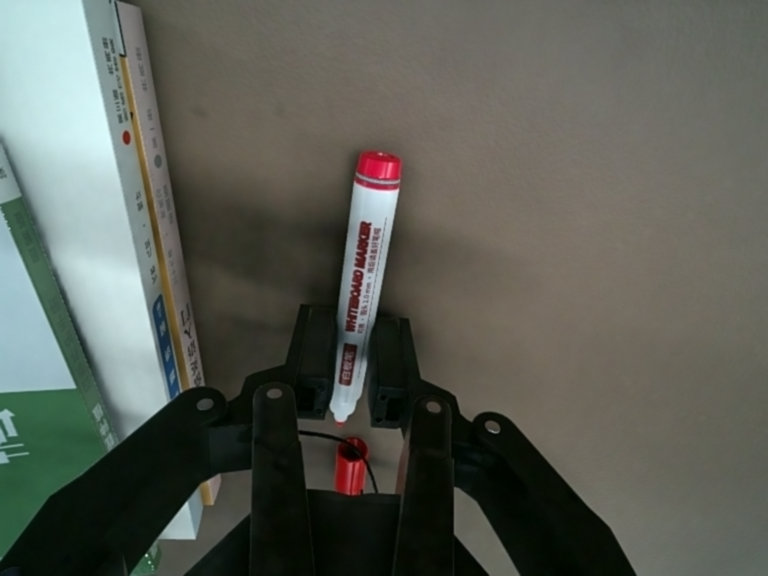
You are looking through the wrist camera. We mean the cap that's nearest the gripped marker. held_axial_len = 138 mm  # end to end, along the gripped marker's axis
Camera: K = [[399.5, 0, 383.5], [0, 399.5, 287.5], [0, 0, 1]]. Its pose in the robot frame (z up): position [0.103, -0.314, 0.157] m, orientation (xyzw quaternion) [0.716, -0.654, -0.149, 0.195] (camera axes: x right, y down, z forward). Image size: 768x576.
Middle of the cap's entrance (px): (352, 449)
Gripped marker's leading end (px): (339, 425)
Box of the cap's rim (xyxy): [339, 438, 365, 460]
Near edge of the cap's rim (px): (351, 460)
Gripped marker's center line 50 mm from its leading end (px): (351, 350)
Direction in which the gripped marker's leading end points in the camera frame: [-0.16, 0.86, 0.49]
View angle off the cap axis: 39.8°
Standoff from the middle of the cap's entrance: 15 mm
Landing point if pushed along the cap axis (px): (338, 444)
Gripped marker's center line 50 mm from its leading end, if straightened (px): (344, 347)
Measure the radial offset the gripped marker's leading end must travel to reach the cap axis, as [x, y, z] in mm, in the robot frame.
[0.0, -7.9, 2.5]
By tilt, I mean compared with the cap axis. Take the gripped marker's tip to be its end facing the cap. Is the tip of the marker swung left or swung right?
It's swung left.
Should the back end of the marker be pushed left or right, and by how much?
Left, 3.5°
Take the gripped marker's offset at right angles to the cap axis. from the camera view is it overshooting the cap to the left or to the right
to the left
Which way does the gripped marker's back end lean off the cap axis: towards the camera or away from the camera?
Towards
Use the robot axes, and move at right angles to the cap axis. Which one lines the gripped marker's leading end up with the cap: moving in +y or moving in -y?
-y
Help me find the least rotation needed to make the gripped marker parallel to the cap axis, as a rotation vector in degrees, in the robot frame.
[0, 2, 3]
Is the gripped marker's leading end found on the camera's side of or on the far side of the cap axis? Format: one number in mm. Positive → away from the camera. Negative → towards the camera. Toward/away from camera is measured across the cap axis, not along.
2
